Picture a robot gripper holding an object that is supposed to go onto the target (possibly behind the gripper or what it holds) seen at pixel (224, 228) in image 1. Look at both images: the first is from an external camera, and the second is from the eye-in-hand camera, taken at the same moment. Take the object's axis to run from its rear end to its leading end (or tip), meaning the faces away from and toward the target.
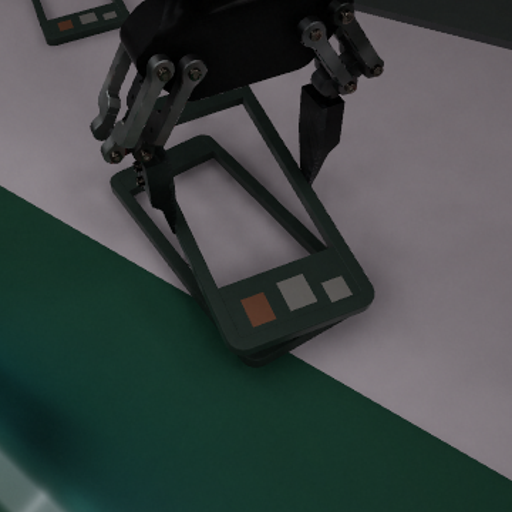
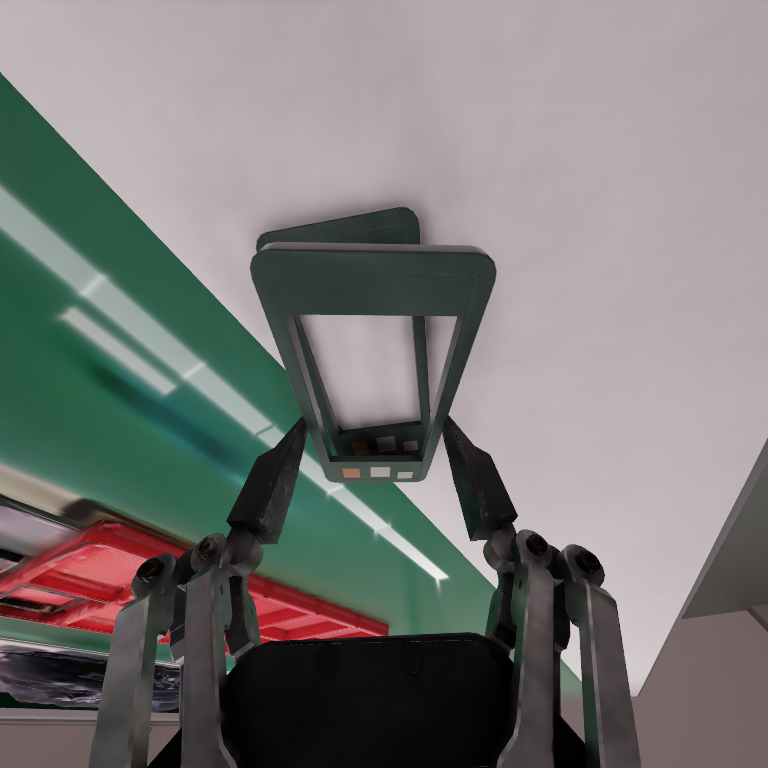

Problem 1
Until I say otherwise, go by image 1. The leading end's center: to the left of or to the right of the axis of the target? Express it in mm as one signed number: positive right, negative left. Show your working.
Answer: Leading end at [236, 200], target at [224, 228]
Gap along the axis ≈ 25.5 mm
Pushed straight on, it lands at [237, 232]
Its miss has a component of 12.8 px right
Scale that way ≈ 1.75 px/mm
Offset = 12.8 / 1.75 = 7.3 mm
Answer: 7.3

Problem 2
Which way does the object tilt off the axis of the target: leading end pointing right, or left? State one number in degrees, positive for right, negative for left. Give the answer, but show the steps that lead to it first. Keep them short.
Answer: Leading end at [236, 200]
10 mm back along its center line: [237, 190]
If it were straight, that would be at [235, 187]
The difference has a component of 1.3 px right
At about 1.9 px/mm, that's 1.3 / 1.9 = 0.7 mm
Its rear end leans asin(0.7 / 10) = 4° that way, so its leading end points left
Answer: -4

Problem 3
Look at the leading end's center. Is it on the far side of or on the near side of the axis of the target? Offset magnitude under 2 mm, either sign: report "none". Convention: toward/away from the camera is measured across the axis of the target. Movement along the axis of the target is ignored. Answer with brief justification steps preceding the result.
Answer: Image 1: leading end at [236, 200], target at [224, 228]
Image 2: leading end at [376, 410], target at [367, 376]
Let g be the gap along the axis, d the offset away from image 1's camera, and s the offset to the right in image 1
s ≈ 7.3 mm
In image 1 it looks 14.4 mm out along the axis: 0.68 g + 0.74 d - 0.01 s = 14.4
In image 2 it looks 18.4 mm out along the axis: 0.53 g - 0.81 d + 0.25 s = 18.4
Solving: g = 25.4 mm, d = -3.8 mm
Answer: near side

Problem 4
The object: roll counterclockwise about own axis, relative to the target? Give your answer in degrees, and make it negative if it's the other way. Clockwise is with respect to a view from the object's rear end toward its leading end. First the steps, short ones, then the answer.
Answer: Across its leading end, its midline runs from [170, 223] to [300, 178]
Matched to the target, that would run from [175, 232] to [294, 170]
So it's rolled about 10° clockwise
Answer: -10

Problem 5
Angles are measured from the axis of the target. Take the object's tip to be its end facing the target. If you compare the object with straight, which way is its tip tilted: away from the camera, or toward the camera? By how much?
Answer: Away from the camera, 11 degrees

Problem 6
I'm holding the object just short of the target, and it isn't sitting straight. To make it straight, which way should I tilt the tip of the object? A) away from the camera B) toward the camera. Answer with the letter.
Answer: B

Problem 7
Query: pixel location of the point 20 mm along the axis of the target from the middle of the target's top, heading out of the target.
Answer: [223, 203]

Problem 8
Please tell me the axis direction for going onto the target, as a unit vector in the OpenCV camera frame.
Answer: [0.14, 0.67, 0.73]

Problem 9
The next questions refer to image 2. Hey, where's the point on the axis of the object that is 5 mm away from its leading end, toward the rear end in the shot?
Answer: [375, 417]

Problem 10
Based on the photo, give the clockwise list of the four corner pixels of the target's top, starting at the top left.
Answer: [247, 234], [419, 201], [433, 454], [340, 466]

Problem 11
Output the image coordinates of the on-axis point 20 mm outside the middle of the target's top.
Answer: [366, 395]

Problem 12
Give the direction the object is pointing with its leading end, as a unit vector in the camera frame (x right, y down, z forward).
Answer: [-0.01, -0.71, 0.70]

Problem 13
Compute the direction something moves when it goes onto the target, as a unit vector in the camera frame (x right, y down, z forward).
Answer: [-0.02, -0.56, 0.83]

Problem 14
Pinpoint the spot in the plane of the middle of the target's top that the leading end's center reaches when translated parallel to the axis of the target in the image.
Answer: [376, 384]
